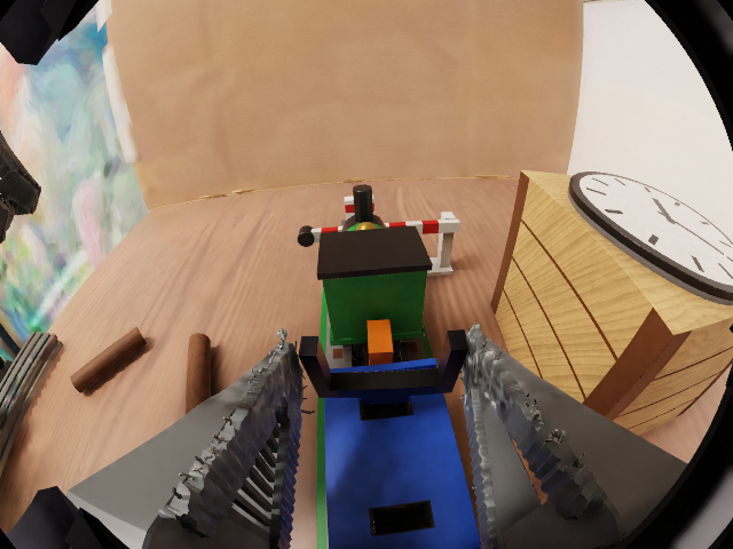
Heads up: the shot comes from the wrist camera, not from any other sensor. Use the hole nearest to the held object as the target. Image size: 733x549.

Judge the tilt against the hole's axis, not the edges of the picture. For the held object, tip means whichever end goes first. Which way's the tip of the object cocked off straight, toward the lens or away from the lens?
Away

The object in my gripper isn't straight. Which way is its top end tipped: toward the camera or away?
Toward the camera.

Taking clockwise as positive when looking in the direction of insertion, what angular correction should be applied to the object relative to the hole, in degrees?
-5°

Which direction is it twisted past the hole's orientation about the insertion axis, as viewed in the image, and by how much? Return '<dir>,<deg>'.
clockwise,5

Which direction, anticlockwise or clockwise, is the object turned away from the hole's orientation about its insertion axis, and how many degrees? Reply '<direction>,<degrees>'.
clockwise,5
